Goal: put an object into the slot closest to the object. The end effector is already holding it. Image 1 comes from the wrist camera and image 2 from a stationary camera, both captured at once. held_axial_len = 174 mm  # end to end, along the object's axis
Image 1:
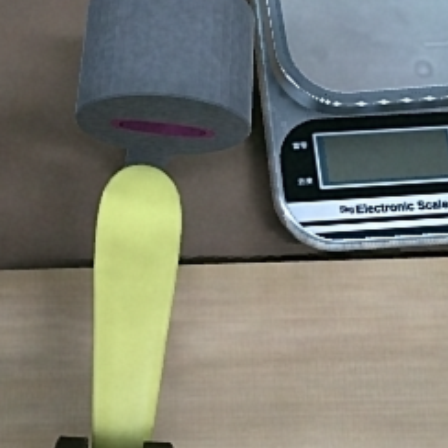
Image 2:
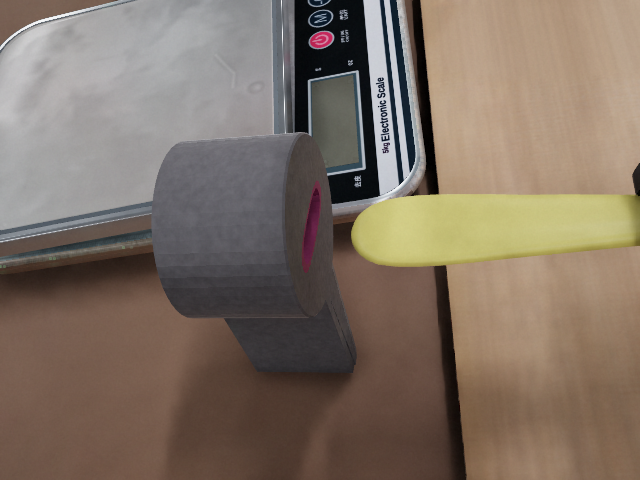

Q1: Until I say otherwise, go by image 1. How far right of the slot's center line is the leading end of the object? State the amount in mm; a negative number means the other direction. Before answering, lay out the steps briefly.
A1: Leading end at (144, 165), slot at (162, 128)
Gap along the axis ≈ 12.1 mm
Pushed straight in, it lands at (147, 125)
Its miss has a component of 15.1 px left
Scale that way ≈ 3.43 px/mm
Offset = 15.1 / 3.43 = 4.4 mm
Answer: -4.4
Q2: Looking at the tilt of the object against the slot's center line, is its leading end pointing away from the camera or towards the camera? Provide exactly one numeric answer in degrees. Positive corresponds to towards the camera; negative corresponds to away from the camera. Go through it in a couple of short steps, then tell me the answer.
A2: If it were straight, the object would be seen about 74° from end-on
It's seen about 73° from end-on
Its tail end leans 74 - 73 = 1° towards the camera, so its leading end points away from the camera
Answer: -1
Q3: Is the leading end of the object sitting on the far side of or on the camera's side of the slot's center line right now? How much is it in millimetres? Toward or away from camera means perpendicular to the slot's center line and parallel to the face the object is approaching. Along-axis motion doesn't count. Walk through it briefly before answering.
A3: Image 1: leading end at (144, 165), slot at (162, 128)
Image 2: leading end at (351, 232), slot at (312, 224)
Let g be the gap along the axis, d the offset away from image 1's camera, and s the offset to the right in image 1
s ≈ -4.4 mm
In image 1 it looks 10.8 mm out along the axis: 0.94 g + 0.33 d = 10.8
In image 2 it looks 2.5 mm across the axis (down is positive): 0.59 d - 0.81 s = 2.5
Solving: g = 12.1 mm, d = -1.8 mm
Answer: Camera's side, 1.8 mm
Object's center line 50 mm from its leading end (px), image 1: (127, 349)
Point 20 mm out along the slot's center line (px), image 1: (157, 195)
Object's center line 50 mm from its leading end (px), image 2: (546, 225)
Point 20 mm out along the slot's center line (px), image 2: (383, 222)
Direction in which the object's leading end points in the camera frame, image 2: [-0.96, 0.04, 0.27]
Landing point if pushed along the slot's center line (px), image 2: (308, 234)
